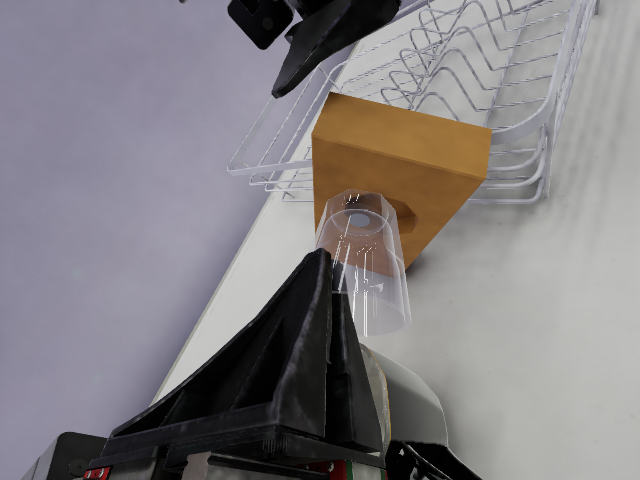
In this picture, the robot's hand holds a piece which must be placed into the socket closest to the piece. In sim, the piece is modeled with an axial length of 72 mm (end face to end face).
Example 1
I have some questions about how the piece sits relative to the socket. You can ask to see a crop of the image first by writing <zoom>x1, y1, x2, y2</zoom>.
<zoom>250, 130, 450, 330</zoom>
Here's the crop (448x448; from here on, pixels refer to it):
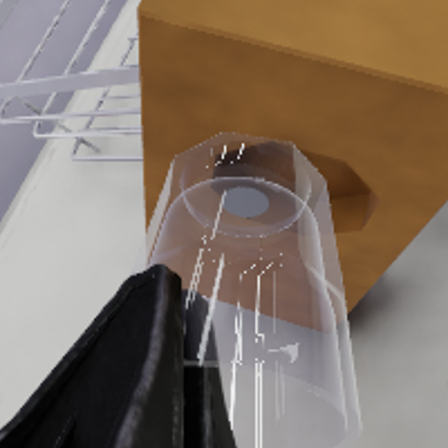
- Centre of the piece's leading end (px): [244, 187]
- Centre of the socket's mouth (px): [290, 193]
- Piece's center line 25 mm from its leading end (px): [237, 256]
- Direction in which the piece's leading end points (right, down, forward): [0.15, -0.81, 0.56]
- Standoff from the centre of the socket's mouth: 6 mm
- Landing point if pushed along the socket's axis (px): [249, 172]

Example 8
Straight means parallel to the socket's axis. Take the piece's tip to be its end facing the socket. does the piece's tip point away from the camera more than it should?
yes

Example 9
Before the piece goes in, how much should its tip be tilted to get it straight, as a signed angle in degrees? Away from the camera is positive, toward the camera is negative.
-11°

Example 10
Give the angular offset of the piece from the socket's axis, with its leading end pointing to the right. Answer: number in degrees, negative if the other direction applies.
-9

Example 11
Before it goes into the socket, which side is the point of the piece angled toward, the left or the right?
It's angled toward the left.

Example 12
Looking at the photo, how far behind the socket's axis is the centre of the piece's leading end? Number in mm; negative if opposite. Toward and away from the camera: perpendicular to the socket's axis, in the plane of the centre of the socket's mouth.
-6

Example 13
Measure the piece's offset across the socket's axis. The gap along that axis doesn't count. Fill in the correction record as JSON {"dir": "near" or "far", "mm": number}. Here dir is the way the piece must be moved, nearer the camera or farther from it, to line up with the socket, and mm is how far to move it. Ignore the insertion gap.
{"dir": "far", "mm": 6}
